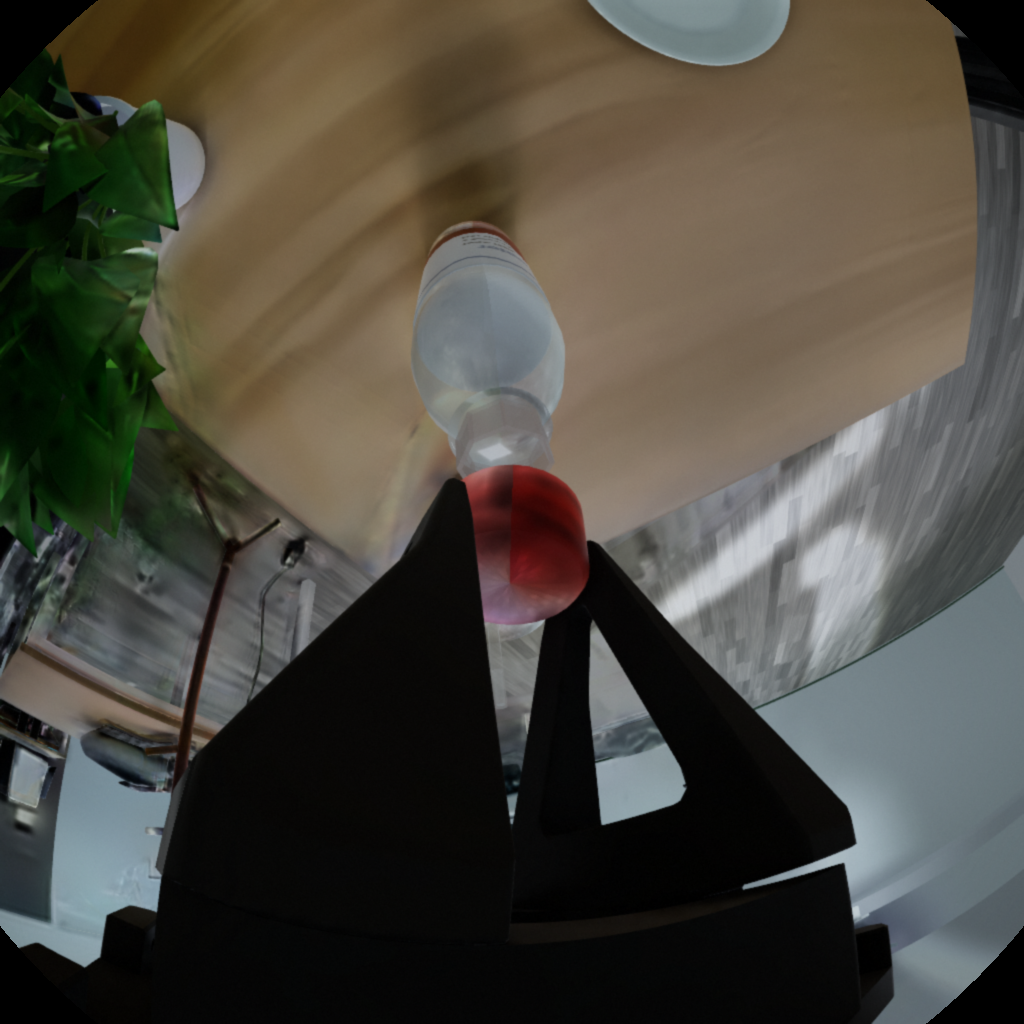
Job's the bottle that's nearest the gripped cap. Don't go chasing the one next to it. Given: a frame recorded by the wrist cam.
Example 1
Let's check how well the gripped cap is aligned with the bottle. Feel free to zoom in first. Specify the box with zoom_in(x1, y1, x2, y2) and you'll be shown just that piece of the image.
zoom_in(340, 320, 680, 660)
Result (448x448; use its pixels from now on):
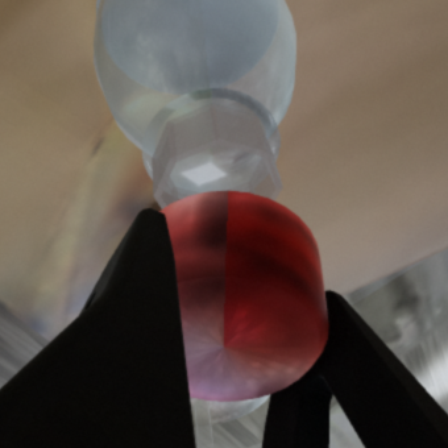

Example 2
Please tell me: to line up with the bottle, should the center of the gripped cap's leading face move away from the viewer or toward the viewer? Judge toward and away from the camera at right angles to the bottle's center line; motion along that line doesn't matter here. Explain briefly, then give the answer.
Leading end at (226, 268), bottle at (218, 191)
Gap along the axis ≈ 27.1 mm
Pushed straight on, it lands at (210, 169)
Its miss has a component of 23.1 px toward the viewer
Scale that way ≈ 3.73 px/mm
Offset = 23.1 / 3.73 = 6.2 mm
=> away

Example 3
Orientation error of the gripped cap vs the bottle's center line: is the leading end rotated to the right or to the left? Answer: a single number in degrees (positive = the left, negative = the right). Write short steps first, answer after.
Leading end at (226, 268)
10 mm back along its center line: (225, 312)
If it were straight, that would be at (234, 314)
The difference has a component of 8.1 px to the left
At about 6.32 px/mm, that's 8.1 / 6.32 = 1.3 mm
Its rear end leans asin(1.3 / 10) = 7° that way, so its leading end points to the right
=> -7

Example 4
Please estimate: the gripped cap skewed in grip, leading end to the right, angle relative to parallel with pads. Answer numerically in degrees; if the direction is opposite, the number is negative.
-1

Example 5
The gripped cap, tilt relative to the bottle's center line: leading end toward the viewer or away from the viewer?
away

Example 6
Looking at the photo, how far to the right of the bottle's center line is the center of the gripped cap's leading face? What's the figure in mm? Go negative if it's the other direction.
-0.9

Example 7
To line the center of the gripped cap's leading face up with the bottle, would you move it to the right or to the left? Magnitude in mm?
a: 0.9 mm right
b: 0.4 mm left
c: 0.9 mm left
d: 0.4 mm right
a

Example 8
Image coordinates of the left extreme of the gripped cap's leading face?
(133, 275)

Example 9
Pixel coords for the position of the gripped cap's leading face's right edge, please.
(322, 260)

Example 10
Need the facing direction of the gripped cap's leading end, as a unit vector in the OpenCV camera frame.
[0.02, -0.67, 0.74]

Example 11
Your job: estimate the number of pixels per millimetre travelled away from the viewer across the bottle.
3.6

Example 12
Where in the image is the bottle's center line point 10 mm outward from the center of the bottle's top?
(224, 224)

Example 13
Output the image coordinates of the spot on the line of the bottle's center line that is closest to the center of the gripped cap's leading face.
(235, 290)

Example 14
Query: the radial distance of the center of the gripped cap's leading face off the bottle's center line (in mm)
6.3 mm
